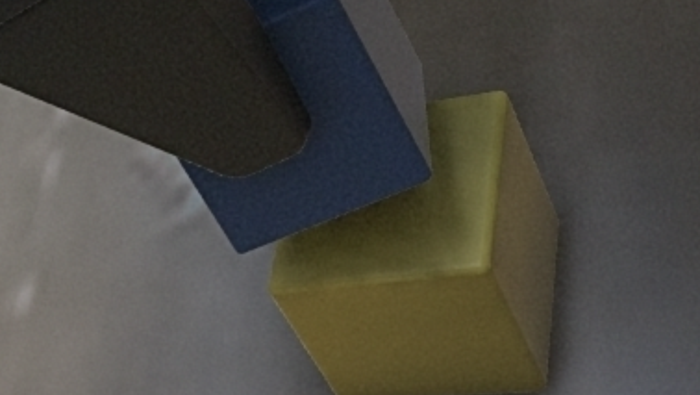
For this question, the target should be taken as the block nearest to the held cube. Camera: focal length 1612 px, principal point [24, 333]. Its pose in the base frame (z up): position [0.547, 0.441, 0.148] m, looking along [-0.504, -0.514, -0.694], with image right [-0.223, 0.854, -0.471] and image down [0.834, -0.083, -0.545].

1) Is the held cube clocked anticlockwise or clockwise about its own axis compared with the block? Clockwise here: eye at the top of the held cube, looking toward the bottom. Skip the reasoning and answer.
anticlockwise

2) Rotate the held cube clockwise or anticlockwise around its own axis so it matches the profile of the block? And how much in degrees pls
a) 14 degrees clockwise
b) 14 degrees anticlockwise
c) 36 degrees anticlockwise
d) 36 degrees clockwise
a

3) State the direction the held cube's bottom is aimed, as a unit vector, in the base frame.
[0.22, 0.14, -0.96]

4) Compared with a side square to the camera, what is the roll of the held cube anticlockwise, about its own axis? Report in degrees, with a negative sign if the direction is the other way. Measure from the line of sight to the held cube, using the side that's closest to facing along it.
-15

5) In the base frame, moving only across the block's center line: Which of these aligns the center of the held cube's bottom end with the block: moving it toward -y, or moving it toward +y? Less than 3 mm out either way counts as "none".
+y

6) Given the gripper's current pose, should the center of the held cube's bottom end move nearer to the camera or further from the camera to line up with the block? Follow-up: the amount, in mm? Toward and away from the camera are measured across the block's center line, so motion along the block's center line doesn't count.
1 mm nearer

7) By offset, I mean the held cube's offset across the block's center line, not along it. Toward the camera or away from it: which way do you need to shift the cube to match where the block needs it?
Toward

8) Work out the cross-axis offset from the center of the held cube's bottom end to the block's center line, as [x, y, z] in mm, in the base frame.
[-0.9, 3.8, 0.0]

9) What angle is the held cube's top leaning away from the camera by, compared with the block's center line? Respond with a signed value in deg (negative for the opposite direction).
15

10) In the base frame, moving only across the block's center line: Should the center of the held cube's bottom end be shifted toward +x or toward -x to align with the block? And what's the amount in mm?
1 mm -x
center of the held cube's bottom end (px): [332, 159]
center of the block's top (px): [385, 188]
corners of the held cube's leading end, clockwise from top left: [245, 140], [423, 64], [435, 181], [237, 259]
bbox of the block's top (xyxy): [263, 85, 507, 292]
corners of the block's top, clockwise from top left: [295, 118], [507, 85], [489, 269], [263, 292]
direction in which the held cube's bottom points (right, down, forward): [0.52, 0.70, 0.48]
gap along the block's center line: 8 mm
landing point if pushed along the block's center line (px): [354, 198]
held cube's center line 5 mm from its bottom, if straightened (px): [318, 133]
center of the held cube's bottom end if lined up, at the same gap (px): [364, 148]
